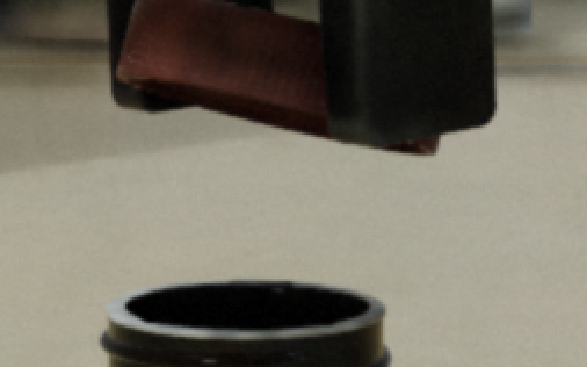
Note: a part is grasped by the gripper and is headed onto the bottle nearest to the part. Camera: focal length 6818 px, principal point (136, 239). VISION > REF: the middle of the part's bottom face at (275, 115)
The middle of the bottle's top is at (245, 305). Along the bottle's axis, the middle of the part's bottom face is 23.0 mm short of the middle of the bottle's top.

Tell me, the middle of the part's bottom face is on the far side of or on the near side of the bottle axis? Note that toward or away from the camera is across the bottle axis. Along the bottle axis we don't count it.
far side
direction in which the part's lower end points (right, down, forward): [-0.24, 0.97, -0.05]
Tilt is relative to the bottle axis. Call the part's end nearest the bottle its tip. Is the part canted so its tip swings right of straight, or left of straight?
Left
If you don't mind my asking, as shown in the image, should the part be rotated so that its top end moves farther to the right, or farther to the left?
Its top end should move 14° farther to the left.
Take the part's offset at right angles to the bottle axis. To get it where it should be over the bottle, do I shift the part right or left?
left
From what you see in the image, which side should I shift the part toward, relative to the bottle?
The left
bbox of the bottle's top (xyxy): [104, 278, 386, 334]
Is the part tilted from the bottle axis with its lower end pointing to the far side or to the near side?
near side
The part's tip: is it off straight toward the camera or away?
Toward, by 14°.
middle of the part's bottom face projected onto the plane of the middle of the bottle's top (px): (275, 297)
